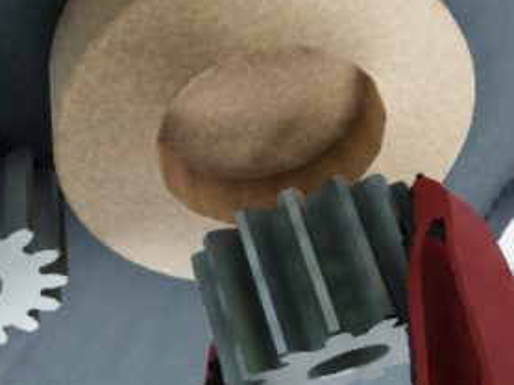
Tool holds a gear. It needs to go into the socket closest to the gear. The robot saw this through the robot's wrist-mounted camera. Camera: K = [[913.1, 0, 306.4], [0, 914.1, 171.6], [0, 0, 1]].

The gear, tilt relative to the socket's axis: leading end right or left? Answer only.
Left
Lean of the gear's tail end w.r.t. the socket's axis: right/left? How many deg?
1.5° right
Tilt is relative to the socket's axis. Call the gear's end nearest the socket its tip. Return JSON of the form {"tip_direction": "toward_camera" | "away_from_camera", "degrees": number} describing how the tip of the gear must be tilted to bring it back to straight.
{"tip_direction": "away_from_camera", "degrees": 20.6}
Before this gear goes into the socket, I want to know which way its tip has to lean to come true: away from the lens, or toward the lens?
Away from the lens
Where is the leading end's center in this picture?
(302, 231)
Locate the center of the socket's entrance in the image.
(273, 142)
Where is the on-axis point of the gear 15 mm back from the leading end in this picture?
(328, 307)
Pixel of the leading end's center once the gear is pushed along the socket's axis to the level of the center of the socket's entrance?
(274, 143)
